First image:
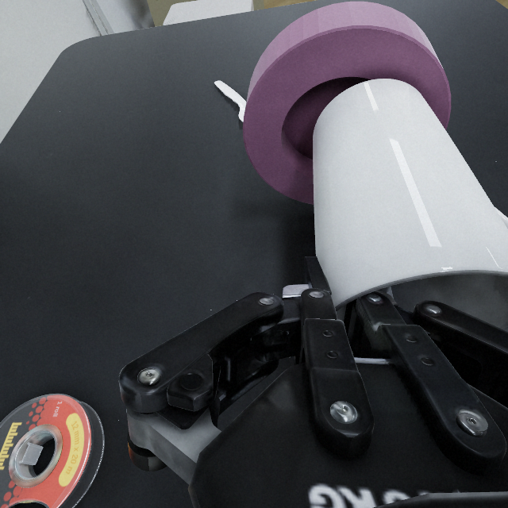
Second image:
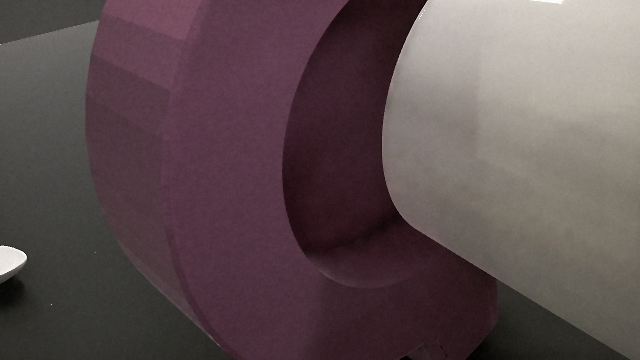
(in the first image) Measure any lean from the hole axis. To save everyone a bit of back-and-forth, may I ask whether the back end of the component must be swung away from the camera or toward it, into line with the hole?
Toward

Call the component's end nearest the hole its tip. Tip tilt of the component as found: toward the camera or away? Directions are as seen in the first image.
As found, the tip is tilted 3.7° toward the camera.

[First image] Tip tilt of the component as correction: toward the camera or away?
As correction, the tip should be tilted 3.7° away from the camera.

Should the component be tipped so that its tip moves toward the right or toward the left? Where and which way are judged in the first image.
Its tip should move toward the right.

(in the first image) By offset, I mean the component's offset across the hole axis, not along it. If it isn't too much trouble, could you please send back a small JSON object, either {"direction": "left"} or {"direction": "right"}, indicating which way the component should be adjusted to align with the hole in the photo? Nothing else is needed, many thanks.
{"direction": "left"}

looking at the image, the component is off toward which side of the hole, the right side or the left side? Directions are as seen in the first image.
the right side

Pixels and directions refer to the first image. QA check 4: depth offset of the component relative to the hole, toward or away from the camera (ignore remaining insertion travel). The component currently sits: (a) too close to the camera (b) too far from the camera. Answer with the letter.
a

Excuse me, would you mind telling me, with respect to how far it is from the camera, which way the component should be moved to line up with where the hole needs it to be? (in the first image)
Farther from the camera

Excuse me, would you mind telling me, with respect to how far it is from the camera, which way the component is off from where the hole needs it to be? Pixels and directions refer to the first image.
Too near the camera
